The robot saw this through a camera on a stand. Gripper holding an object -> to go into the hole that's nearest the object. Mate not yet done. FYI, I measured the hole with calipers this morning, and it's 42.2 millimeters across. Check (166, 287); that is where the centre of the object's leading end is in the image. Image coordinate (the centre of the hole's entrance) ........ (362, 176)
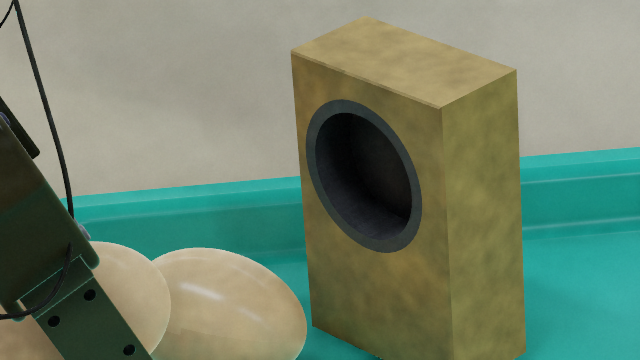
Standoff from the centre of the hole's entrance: 76.6 mm
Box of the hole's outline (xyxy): [315, 112, 411, 239]
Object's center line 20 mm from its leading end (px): (102, 308)
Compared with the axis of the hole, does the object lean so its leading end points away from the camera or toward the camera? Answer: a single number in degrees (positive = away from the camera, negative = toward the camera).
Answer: -19
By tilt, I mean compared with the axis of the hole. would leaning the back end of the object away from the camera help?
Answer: no
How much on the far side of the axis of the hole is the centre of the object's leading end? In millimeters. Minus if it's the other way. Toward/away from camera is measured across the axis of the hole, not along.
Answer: 8.6
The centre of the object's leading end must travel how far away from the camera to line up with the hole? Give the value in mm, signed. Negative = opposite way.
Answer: -8.6
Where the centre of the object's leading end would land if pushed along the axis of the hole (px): (351, 191)
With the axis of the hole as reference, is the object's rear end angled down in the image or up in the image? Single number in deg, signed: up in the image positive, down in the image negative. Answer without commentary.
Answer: 9
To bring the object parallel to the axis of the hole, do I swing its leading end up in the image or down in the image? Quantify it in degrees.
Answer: 9 deg up
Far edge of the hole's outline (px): (326, 195)
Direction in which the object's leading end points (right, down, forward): [0.91, -0.29, 0.30]
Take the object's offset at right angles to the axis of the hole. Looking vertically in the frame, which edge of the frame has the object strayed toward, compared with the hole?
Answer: The bottom edge
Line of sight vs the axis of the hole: 53 deg
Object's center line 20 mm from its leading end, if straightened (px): (114, 314)
